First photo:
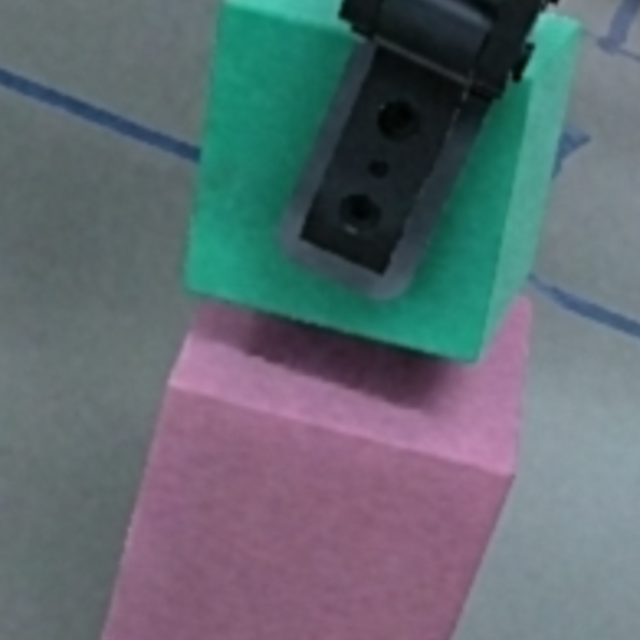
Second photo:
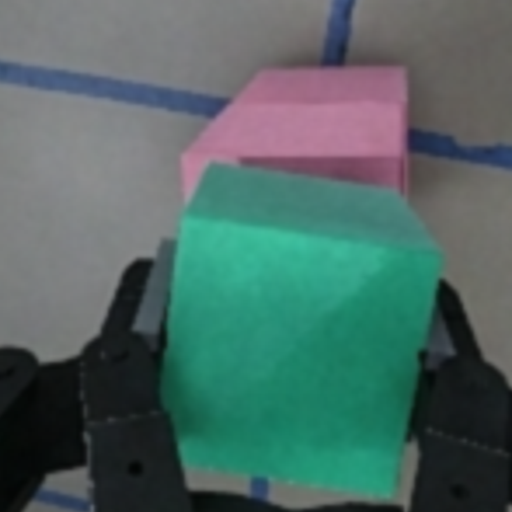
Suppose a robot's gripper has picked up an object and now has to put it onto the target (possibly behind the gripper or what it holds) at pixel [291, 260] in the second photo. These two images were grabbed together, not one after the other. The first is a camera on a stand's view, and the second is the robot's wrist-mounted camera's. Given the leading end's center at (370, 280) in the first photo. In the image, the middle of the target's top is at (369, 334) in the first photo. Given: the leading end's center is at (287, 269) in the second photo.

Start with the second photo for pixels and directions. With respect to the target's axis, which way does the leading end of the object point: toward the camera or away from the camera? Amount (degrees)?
9 deg away
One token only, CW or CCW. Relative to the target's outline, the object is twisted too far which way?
CW
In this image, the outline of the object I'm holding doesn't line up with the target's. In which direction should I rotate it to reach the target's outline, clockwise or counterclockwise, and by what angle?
Counterclockwise, 11°.
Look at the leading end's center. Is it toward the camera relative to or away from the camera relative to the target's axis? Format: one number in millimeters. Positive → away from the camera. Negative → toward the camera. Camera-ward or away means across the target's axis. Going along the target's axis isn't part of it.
-2.9
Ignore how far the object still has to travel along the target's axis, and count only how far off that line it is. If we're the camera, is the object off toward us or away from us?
toward us
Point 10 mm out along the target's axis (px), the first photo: (384, 290)
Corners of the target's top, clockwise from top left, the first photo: (239, 210), (534, 297), (517, 475), (164, 381)
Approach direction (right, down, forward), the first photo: [-0.36, 0.82, 0.45]
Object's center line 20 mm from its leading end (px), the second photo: (288, 300)
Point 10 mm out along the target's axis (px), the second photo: (286, 278)
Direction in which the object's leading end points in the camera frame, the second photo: [0.04, -0.18, 0.98]
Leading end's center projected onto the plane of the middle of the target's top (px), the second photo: (292, 251)
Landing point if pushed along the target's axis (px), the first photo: (354, 329)
